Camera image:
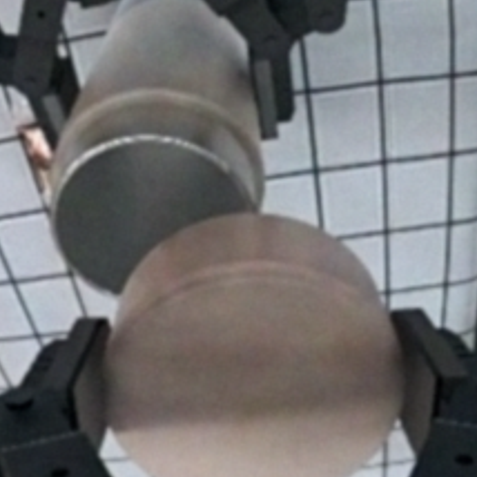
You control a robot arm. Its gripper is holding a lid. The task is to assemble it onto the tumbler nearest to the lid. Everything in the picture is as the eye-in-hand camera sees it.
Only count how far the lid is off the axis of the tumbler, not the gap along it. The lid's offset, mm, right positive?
25.6 mm
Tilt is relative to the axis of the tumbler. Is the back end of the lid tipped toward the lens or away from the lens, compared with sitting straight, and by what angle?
Toward the lens, 11.4°
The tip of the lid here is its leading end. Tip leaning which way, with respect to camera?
Away from the camera.
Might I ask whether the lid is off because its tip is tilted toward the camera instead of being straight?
No
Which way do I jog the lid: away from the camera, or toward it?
toward
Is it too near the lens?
No
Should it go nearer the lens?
Yes
